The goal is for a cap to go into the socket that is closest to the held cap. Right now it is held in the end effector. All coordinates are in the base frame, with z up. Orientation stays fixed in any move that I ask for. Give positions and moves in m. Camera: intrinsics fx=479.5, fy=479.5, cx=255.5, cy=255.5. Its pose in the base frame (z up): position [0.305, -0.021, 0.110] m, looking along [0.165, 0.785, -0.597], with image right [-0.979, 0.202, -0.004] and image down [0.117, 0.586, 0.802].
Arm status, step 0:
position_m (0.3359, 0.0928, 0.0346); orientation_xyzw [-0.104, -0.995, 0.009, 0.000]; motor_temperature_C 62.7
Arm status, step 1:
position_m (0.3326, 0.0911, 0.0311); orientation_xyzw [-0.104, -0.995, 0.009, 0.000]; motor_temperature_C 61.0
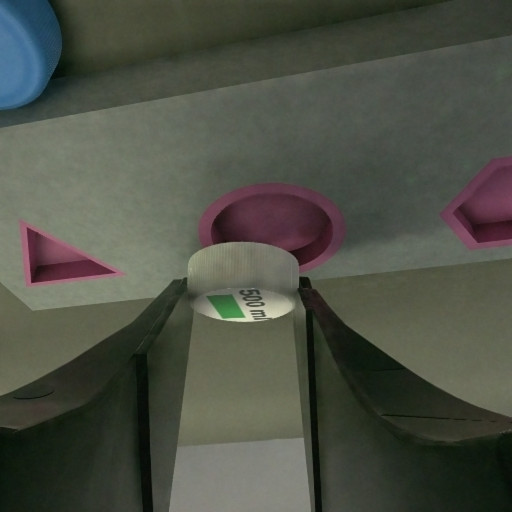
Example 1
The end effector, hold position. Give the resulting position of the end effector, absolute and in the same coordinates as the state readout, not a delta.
(0.3326, 0.0911, 0.0311)
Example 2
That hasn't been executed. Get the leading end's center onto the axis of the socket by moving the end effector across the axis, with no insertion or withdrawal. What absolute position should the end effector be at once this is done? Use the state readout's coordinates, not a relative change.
(0.3238, 0.0905, 0.0311)
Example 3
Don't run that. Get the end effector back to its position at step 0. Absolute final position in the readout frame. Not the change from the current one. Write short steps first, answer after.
Now at (0.3326, 0.0911, 0.0311)
Move by (0.0033, 0.0017, 0.0035)
x: 0.3326 + 0.0033 = 0.3359
y: 0.0911 + 0.0017 = 0.0928
z: 0.0311 + 0.0035 = 0.0346
Final answer: (0.3359, 0.0928, 0.0346)
